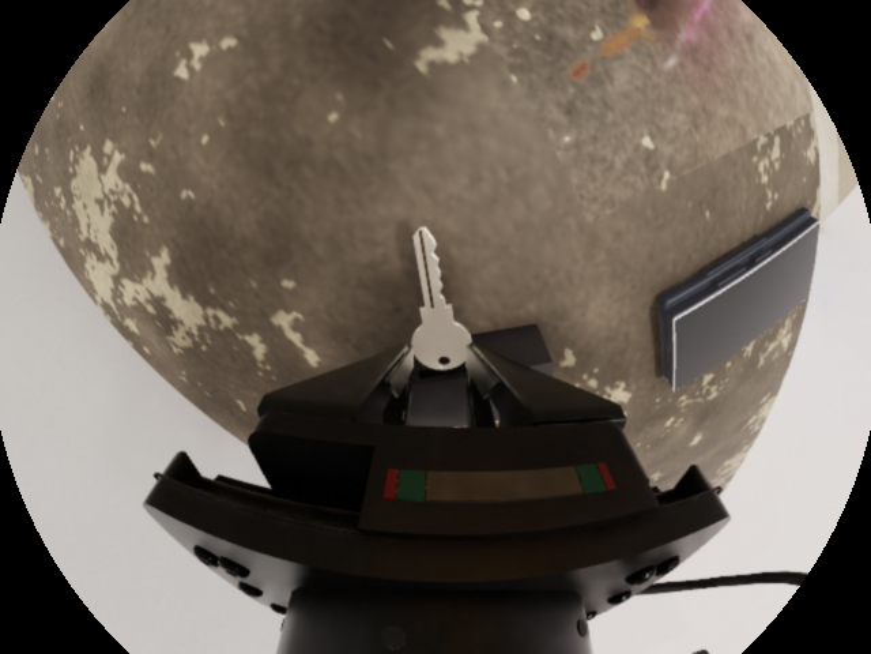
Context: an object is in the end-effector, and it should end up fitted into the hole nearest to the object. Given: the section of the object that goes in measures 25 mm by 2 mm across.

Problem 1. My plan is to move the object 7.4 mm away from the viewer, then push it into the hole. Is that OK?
No. Tilt the object's tail end 4° to the left and 6° toward the viewer, pivoting on its leading end. Then make that move, and slide it straight in.
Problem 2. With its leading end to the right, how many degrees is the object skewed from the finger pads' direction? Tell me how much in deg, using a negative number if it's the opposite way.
+10
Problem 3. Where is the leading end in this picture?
(445, 369)
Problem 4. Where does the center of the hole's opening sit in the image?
(446, 370)
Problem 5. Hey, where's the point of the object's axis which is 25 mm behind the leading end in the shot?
(437, 318)
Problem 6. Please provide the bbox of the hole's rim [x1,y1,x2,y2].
[416, 362, 477, 379]
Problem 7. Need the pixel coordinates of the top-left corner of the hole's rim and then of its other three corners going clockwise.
(417, 371), (476, 362), (477, 370), (416, 379)
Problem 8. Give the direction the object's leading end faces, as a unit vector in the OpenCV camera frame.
[0.15, 0.86, 0.49]
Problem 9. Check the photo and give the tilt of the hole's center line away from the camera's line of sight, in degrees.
46
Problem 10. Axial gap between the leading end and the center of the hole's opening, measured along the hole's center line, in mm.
8.2 mm
